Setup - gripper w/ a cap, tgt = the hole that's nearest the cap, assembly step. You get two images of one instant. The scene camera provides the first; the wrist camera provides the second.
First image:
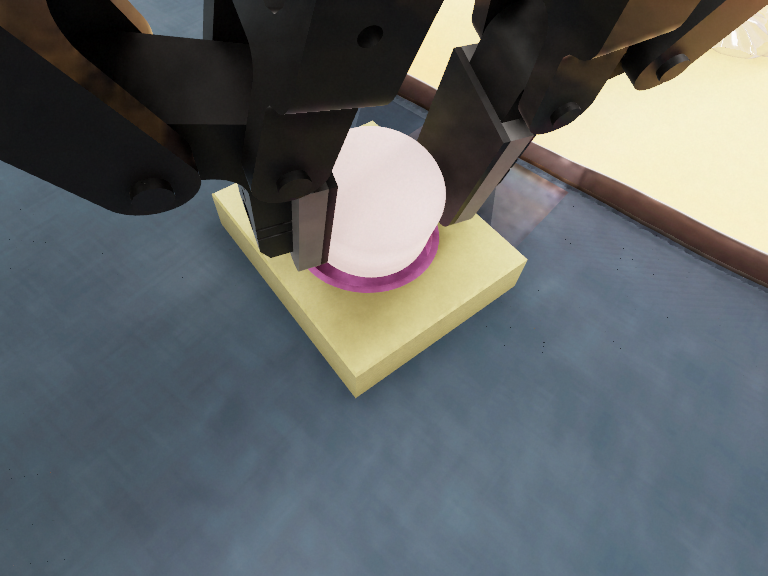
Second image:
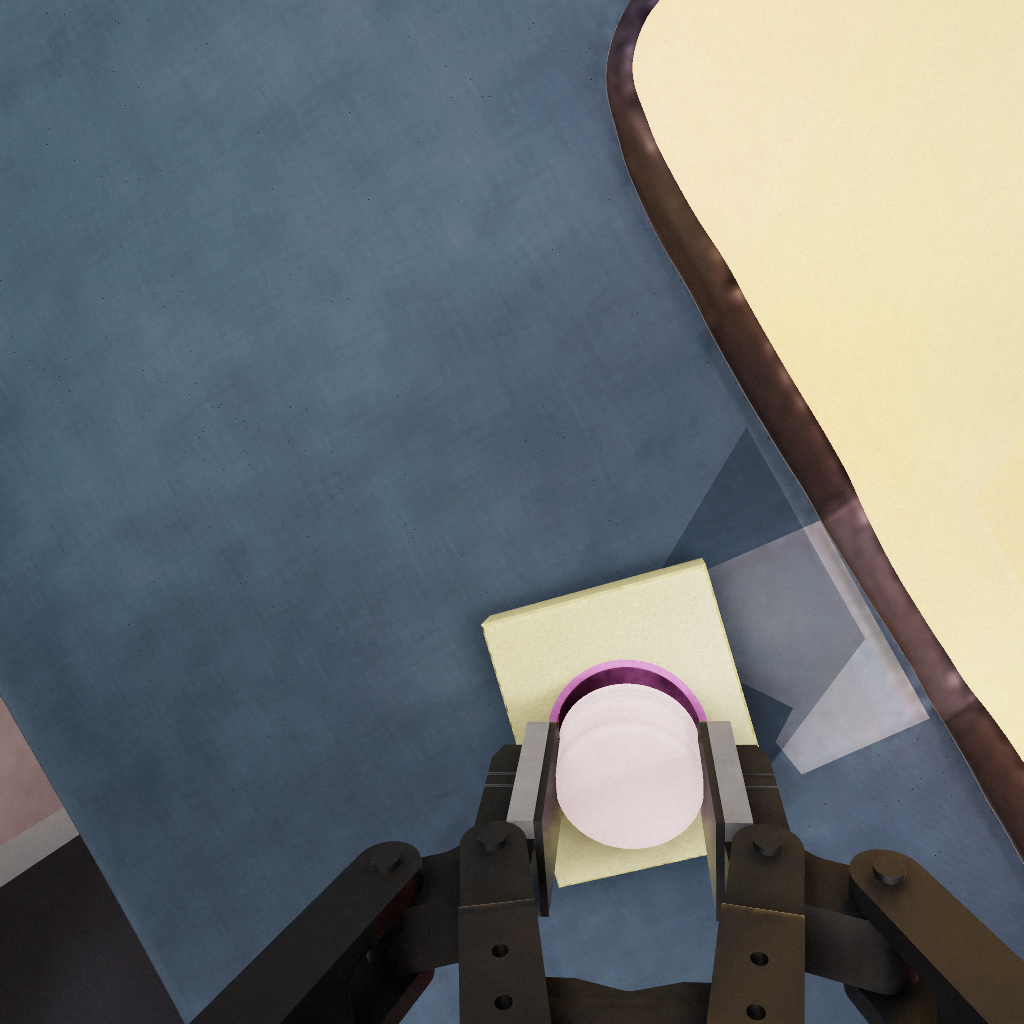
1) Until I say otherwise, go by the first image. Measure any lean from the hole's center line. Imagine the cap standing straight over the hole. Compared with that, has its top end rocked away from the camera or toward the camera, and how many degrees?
Toward the camera, 14 degrees.
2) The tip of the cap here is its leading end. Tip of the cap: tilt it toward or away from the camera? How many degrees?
Toward, 14°
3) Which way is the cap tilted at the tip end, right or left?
Left
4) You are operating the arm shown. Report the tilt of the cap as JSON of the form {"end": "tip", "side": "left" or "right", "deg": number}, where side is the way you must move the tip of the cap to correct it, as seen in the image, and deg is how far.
{"end": "tip", "side": "right", "deg": 7}
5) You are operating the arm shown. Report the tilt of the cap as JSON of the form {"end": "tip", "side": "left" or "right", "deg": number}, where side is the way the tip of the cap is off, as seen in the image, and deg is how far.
{"end": "tip", "side": "left", "deg": 7}
